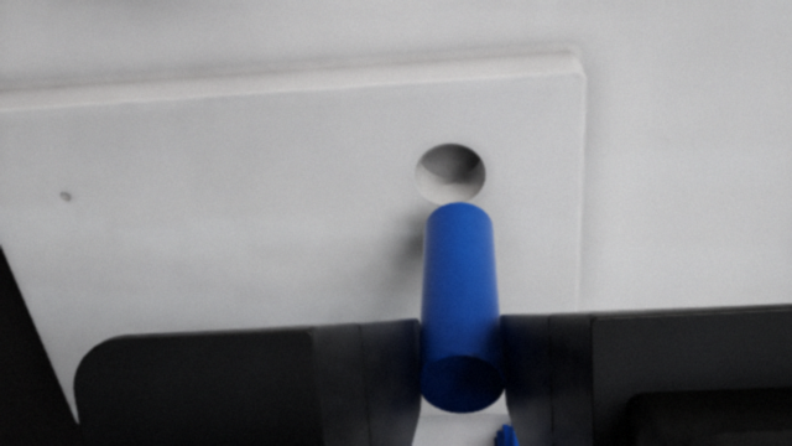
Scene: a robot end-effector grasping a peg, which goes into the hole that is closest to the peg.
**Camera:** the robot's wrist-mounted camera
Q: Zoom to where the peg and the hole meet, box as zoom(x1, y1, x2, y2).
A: zoom(280, 100, 600, 420)
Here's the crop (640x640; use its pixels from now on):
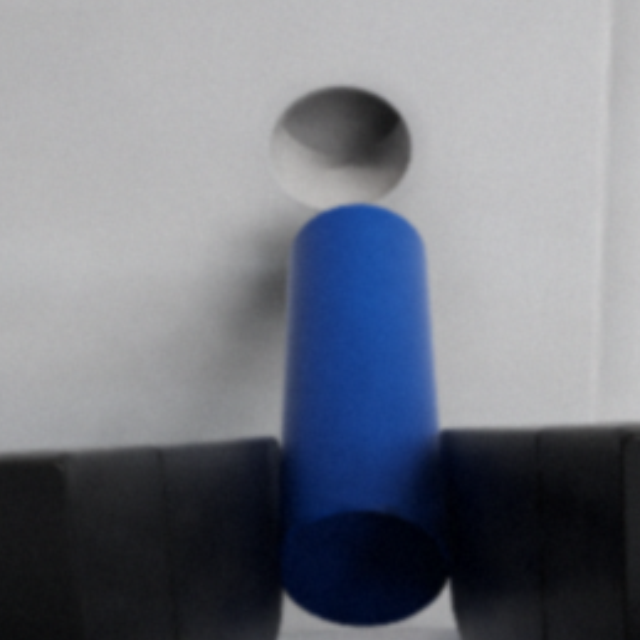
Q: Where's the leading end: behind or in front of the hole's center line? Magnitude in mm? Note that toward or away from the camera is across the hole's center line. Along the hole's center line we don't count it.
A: Behind, 8.7 mm
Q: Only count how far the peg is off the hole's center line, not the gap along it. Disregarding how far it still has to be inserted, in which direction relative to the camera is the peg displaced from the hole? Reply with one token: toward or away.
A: away
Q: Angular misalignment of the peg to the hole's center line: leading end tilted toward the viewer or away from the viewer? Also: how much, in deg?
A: Toward, 2°
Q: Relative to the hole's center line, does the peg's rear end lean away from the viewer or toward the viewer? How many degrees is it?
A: Away, 2°
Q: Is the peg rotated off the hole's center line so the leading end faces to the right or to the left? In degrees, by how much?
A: 0°
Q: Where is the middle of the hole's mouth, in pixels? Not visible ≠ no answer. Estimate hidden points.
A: [339, 150]
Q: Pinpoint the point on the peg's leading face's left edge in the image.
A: [288, 260]
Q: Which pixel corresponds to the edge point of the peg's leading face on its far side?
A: [358, 314]
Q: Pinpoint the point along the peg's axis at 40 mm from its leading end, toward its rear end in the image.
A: [361, 497]
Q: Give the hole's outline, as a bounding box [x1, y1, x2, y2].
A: [270, 88, 409, 210]
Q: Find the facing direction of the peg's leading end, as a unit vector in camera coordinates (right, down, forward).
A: [0.05, -0.57, 0.82]
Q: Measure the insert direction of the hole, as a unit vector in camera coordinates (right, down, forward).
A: [0.05, -0.54, 0.84]
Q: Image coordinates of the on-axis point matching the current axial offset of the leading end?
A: [340, 196]
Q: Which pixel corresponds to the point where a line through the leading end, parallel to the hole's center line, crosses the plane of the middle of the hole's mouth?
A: [356, 212]
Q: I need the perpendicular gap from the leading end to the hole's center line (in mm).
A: 8.9 mm
